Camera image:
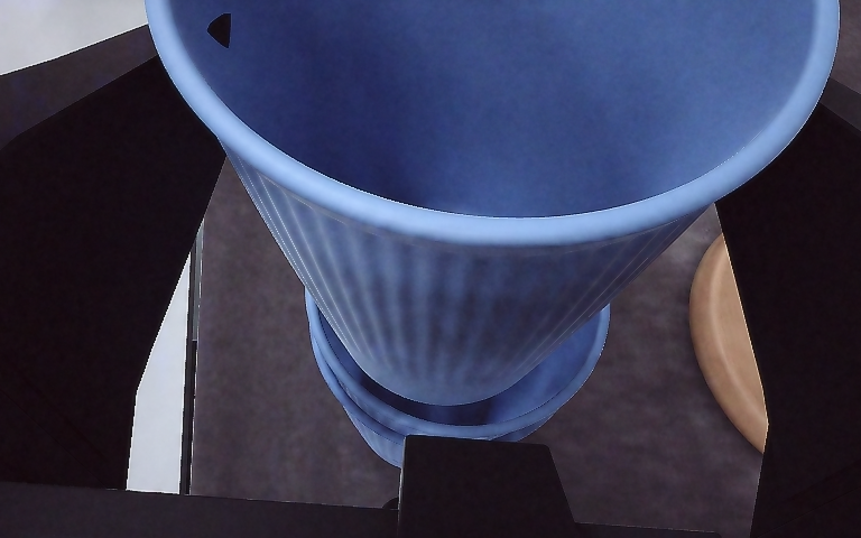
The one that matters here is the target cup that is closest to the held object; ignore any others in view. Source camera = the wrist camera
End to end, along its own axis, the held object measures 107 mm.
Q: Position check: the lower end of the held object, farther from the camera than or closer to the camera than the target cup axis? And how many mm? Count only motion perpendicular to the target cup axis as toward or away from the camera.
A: Closer, 8.6 mm
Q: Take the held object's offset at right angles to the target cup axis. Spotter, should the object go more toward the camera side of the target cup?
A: No
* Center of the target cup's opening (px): (461, 282)
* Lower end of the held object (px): (444, 300)
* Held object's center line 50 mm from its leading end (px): (458, 196)
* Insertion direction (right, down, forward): [-0.10, 0.43, 0.90]
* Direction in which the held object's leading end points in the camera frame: [-0.04, 0.45, 0.89]
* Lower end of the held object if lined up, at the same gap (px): (463, 275)
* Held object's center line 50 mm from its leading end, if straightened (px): (473, 199)
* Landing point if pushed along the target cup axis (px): (442, 307)
